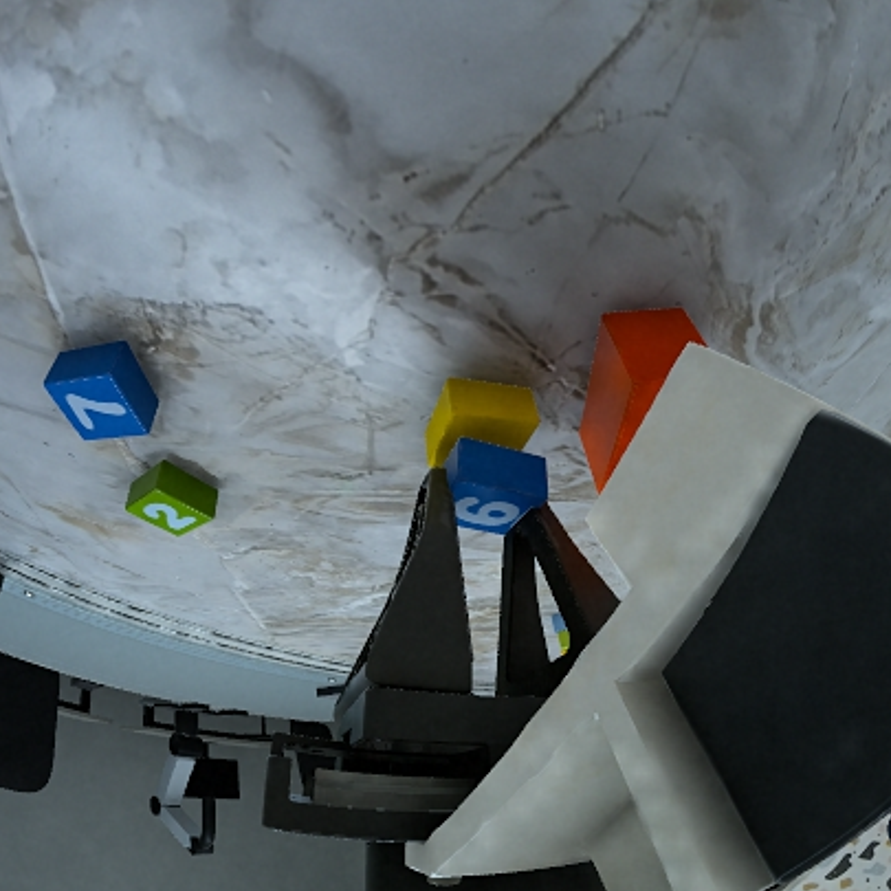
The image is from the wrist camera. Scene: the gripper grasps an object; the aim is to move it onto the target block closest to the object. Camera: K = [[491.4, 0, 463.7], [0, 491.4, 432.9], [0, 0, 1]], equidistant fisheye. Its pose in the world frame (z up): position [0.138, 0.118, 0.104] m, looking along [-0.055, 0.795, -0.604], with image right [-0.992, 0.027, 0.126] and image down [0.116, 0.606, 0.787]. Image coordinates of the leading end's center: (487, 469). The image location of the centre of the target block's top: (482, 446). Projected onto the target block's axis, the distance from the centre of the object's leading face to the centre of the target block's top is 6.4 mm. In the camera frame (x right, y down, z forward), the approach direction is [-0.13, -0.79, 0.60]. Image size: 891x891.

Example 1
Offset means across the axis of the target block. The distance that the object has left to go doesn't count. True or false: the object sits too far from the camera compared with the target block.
True
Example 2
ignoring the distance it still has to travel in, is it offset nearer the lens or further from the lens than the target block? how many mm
further from the lens, 3.2 mm
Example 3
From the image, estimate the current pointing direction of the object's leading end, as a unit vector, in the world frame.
[-0.17, 0.00, -0.99]
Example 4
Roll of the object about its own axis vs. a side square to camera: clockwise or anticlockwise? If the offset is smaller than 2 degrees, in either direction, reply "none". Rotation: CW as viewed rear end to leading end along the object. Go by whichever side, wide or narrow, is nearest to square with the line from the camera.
clockwise
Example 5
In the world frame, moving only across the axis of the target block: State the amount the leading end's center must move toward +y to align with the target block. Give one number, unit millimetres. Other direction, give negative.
-3.2
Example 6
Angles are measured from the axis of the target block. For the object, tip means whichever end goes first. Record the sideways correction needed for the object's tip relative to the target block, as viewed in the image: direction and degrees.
Left, 10°
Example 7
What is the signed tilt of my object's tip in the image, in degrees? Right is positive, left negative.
10°
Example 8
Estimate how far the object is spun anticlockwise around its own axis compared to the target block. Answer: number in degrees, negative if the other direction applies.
-2
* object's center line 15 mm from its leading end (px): (486, 511)
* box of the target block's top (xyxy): [427, 412, 542, 474]
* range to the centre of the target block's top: 15.4 cm
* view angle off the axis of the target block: 55 degrees
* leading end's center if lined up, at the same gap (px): (485, 463)
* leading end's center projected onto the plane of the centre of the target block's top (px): (484, 452)
